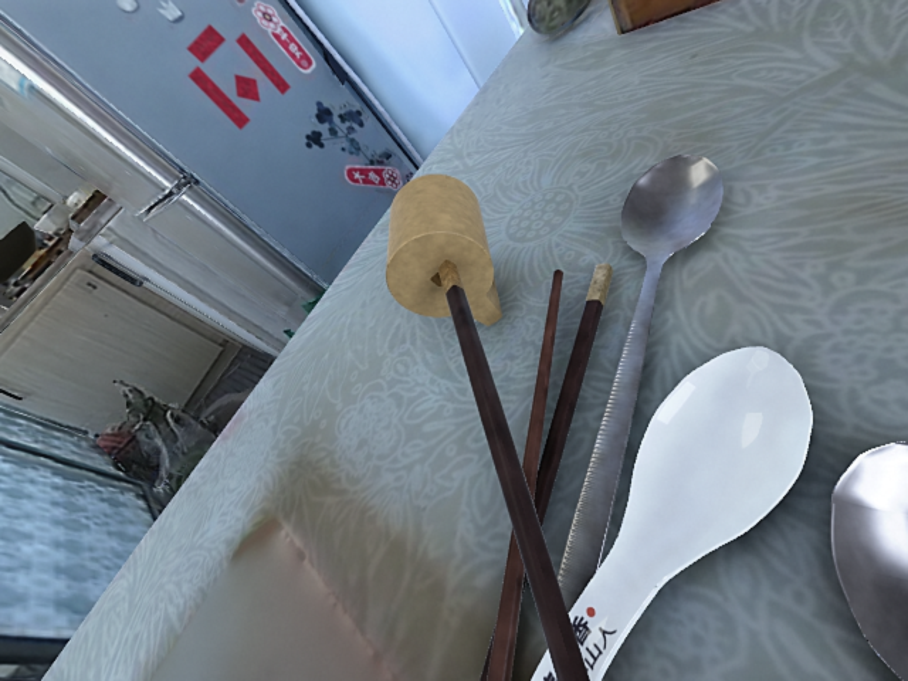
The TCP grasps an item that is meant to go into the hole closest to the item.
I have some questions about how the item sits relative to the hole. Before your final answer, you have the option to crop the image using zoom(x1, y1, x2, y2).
zoom(400, 210, 550, 360)
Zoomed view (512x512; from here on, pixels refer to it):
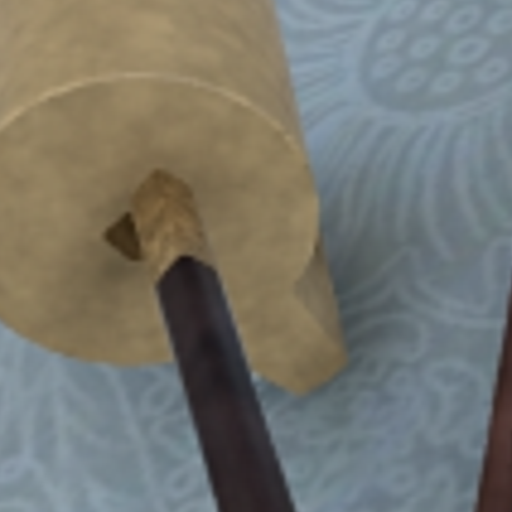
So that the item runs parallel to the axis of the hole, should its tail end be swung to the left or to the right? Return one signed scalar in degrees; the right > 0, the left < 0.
-6
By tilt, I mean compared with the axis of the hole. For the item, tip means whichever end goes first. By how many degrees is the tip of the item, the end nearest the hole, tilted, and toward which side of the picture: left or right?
6° to the left
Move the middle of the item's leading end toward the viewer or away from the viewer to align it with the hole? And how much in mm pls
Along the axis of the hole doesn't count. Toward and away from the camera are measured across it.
Away, 8.9 mm
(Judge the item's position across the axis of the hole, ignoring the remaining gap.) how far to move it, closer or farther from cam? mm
farther, 8.9 mm
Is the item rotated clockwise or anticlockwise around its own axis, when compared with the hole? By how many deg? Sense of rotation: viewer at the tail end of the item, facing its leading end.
Hard to tell from this view: somewhere between 7 degrees clockwise and 23 degrees anticlockwise. A closer look or another angle would help.
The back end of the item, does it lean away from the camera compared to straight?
No
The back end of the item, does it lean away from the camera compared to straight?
No
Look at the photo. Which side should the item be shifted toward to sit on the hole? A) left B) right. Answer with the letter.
A
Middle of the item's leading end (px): (159, 193)
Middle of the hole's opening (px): (136, 235)
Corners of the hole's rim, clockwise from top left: (98, 235), (137, 204), (174, 234), (136, 264)
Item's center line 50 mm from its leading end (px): (230, 423)
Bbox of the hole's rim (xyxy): [98, 204, 174, 264]
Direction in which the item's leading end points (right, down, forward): [-0.17, -0.64, 0.75]
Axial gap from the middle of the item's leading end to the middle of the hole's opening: 2.5 mm
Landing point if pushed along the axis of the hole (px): (158, 182)
